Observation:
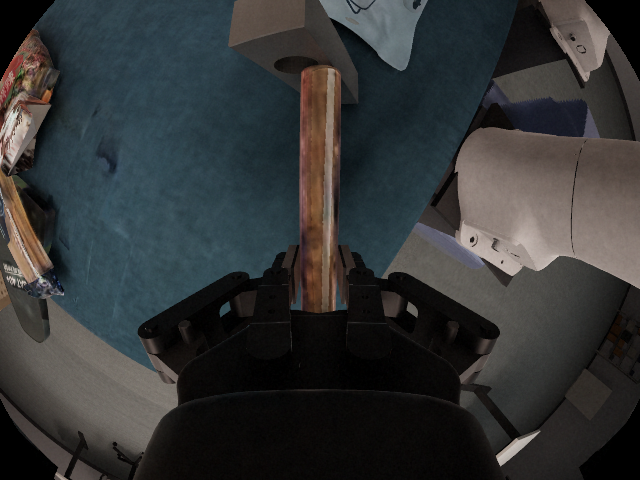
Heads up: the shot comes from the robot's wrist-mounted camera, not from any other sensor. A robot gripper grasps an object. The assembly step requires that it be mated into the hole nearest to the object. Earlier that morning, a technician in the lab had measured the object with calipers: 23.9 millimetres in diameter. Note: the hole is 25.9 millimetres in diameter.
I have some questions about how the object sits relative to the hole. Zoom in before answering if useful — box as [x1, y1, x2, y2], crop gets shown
[230, 30, 410, 210]
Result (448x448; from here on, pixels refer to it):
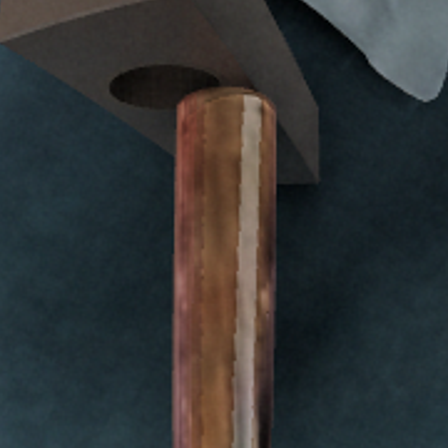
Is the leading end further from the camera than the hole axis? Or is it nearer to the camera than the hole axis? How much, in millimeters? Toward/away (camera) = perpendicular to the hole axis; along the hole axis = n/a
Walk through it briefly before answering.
Leading end at (226, 102), hole at (165, 88)
Gap along the axis ≈ 0.3 mm
Pushed straight in, it lands at (226, 101)
Its miss has a component of 12.9 px further from the camera
Scale that way ≈ 1.61 px/mm
Offset = 12.9 / 1.61 = 8.0 mm
Final answer: further, 8.0 mm
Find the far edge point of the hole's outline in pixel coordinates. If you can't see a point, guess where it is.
(167, 108)
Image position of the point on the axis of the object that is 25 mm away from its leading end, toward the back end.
(225, 195)
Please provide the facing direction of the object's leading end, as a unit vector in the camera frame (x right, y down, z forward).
[0.01, -0.96, -0.27]
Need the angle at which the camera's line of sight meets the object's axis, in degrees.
66 degrees
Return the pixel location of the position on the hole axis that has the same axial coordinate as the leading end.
(165, 89)
